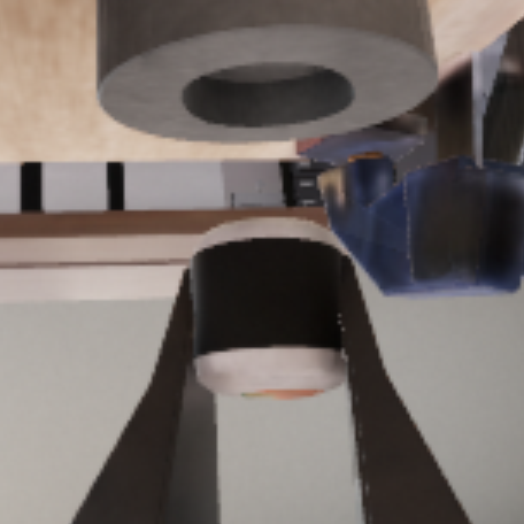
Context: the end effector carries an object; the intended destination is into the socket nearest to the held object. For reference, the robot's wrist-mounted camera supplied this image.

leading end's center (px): (268, 234)
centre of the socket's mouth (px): (269, 98)
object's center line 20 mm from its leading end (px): (272, 325)
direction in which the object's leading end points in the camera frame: [-0.02, -0.94, 0.33]
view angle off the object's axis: 71°
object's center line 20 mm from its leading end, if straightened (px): (274, 327)
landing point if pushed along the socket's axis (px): (260, 115)
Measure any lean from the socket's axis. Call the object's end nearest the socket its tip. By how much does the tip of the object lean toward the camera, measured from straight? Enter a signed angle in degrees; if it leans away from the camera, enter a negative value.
-10°
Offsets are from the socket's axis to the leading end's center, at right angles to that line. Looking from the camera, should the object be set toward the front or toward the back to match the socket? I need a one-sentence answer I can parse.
It should be set toward the front.
